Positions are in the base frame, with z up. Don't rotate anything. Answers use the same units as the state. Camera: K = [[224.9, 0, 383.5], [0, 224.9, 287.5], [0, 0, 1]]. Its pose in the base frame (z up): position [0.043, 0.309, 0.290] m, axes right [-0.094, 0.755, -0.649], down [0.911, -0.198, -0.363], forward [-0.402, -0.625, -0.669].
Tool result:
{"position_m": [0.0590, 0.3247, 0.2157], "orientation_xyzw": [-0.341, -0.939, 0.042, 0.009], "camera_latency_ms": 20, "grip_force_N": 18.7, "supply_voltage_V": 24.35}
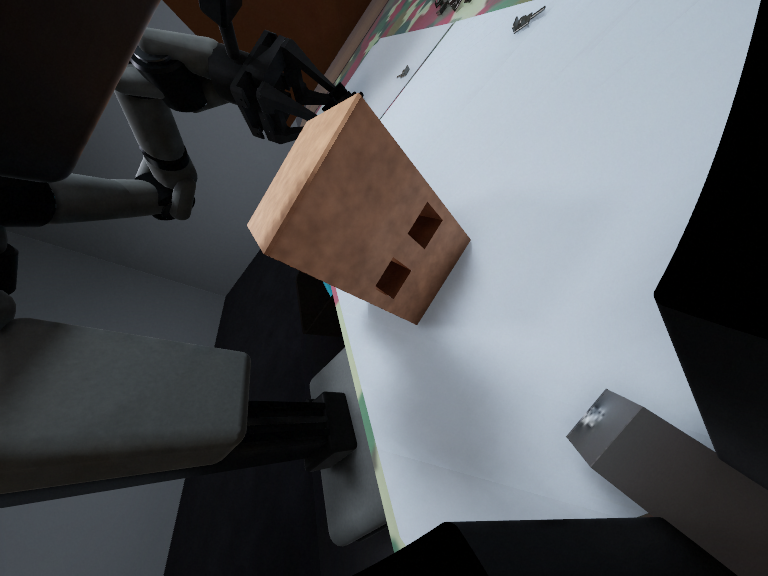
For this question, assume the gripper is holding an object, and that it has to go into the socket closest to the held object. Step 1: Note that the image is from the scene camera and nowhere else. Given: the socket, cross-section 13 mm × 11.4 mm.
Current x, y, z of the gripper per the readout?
[0.0590, 0.3247, 0.2157]

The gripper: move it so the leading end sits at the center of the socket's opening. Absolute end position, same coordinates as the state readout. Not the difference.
[0.0200, 0.2768, 0.2166]
